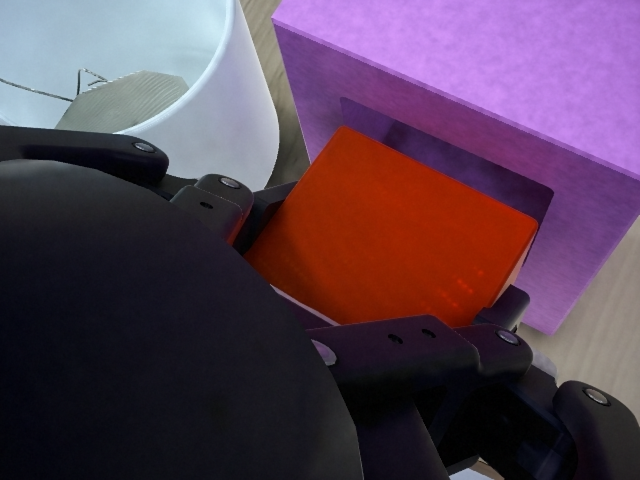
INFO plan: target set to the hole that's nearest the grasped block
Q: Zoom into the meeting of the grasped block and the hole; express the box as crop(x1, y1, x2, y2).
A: crop(240, 20, 620, 400)
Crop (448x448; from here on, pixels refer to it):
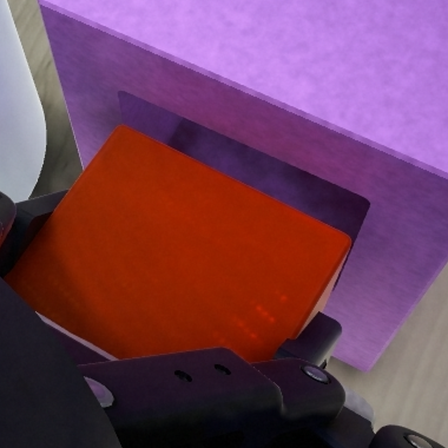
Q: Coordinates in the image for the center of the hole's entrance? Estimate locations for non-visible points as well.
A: (234, 199)
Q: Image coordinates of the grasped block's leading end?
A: (225, 233)
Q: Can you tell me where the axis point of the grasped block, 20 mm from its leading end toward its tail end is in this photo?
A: (179, 305)
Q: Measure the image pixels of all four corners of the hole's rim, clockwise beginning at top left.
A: (116, 86), (372, 200), (333, 293), (134, 198)
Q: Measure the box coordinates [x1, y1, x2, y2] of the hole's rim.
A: [116, 86, 372, 293]
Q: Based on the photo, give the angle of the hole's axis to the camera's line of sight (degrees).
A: 68°
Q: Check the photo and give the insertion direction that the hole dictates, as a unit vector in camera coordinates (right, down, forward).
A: [0.50, -0.83, 0.25]
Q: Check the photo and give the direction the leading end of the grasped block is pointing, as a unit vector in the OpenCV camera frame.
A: [0.54, -0.77, 0.34]
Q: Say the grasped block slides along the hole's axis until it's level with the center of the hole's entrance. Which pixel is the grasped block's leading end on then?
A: (240, 206)
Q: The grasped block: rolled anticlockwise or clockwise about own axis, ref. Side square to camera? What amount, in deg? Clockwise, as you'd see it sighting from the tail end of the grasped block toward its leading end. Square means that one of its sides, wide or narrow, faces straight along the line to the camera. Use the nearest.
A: anticlockwise, 11°
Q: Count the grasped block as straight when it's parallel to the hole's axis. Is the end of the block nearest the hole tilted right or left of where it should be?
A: right
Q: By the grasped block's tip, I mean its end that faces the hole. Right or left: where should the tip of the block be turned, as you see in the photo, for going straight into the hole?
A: left
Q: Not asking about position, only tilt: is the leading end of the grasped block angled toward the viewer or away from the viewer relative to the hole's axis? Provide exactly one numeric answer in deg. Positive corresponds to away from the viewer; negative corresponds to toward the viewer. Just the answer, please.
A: 6
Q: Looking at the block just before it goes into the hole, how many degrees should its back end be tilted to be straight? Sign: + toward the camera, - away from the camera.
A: -6°
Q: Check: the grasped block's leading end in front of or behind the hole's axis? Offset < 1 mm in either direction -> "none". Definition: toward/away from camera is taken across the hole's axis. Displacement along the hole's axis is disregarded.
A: behind
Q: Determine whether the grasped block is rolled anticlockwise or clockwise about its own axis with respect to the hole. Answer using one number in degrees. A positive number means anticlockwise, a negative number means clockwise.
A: 0
